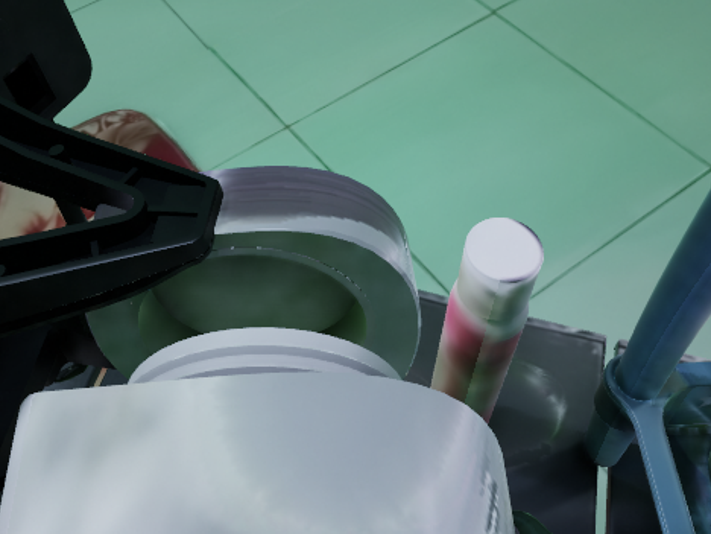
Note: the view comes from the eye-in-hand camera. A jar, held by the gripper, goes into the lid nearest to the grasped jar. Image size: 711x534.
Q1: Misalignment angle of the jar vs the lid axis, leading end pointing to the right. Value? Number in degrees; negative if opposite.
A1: -1
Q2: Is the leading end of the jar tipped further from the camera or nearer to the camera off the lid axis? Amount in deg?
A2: 3 degrees nearer
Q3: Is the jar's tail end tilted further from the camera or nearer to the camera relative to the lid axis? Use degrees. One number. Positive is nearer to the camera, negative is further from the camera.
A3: -3
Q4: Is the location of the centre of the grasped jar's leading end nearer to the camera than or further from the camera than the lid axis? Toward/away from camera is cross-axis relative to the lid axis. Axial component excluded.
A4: nearer
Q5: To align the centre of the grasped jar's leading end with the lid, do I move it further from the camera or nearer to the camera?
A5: further
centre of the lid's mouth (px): (252, 331)
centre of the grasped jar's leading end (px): (266, 405)
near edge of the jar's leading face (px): (271, 327)
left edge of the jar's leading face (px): (126, 401)
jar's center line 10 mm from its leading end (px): (265, 482)
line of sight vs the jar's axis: 62 degrees
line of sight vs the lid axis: 54 degrees
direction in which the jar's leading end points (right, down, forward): [0.01, -0.72, 0.70]
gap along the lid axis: 25.0 mm
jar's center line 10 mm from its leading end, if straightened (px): (263, 480)
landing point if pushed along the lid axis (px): (271, 256)
